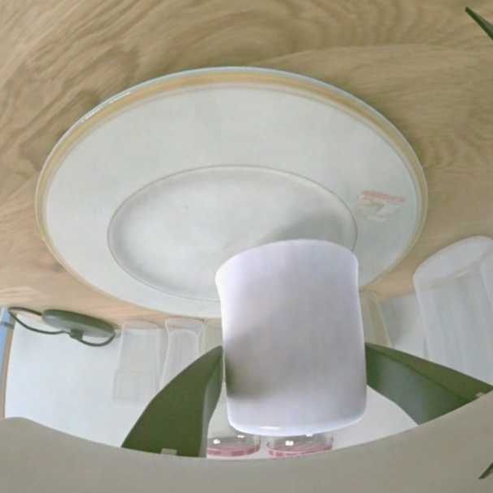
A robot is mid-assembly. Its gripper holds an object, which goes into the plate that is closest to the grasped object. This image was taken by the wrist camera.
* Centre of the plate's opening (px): (232, 271)
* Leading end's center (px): (287, 278)
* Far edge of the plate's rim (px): (245, 317)
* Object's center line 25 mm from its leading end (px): (291, 319)
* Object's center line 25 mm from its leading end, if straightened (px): (292, 319)
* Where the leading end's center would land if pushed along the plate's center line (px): (284, 255)
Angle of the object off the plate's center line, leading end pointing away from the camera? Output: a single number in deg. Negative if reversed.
+1
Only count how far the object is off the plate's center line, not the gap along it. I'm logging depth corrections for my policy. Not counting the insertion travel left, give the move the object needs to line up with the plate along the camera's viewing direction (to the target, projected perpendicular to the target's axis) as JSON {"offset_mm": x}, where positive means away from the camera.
{"offset_mm": 17}
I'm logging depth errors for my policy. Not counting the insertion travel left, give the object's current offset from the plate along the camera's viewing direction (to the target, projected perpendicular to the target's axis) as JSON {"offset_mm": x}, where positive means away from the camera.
{"offset_mm": -17}
